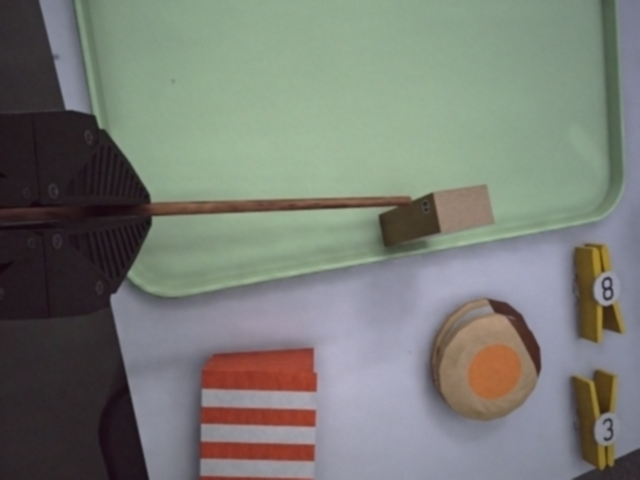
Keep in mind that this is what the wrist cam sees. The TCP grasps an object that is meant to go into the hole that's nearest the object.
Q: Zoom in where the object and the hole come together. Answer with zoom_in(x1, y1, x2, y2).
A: zoom_in(340, 120, 460, 240)
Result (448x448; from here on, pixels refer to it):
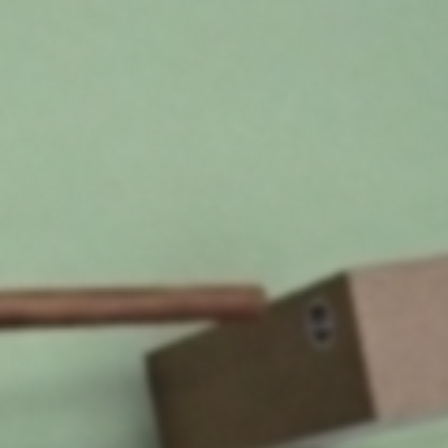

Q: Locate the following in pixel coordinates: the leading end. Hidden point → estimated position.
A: (261, 301)

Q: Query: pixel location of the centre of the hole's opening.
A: (320, 323)

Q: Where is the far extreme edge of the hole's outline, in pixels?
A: (309, 325)

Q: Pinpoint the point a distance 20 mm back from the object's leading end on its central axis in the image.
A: (130, 306)

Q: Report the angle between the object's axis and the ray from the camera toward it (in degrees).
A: 61

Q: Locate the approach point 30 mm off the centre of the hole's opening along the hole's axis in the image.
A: (133, 351)

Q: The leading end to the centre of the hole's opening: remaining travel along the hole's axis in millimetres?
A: 14 mm

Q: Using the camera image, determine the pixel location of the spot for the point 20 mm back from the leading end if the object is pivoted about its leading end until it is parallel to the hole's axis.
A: (130, 320)

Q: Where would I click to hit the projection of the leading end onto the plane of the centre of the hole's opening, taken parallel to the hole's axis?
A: (347, 289)

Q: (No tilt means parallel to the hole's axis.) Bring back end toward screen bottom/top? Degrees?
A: Toward screen bottom, 6°

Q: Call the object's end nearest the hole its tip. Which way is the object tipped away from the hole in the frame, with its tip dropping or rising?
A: dropping

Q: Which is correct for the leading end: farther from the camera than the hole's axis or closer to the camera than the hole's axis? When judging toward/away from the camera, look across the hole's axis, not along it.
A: closer

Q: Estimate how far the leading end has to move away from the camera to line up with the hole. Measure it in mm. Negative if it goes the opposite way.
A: 9

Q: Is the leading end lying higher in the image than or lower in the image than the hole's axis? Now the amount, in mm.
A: 4 mm higher

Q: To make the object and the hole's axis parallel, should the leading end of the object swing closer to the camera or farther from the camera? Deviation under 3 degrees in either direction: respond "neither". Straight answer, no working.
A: neither
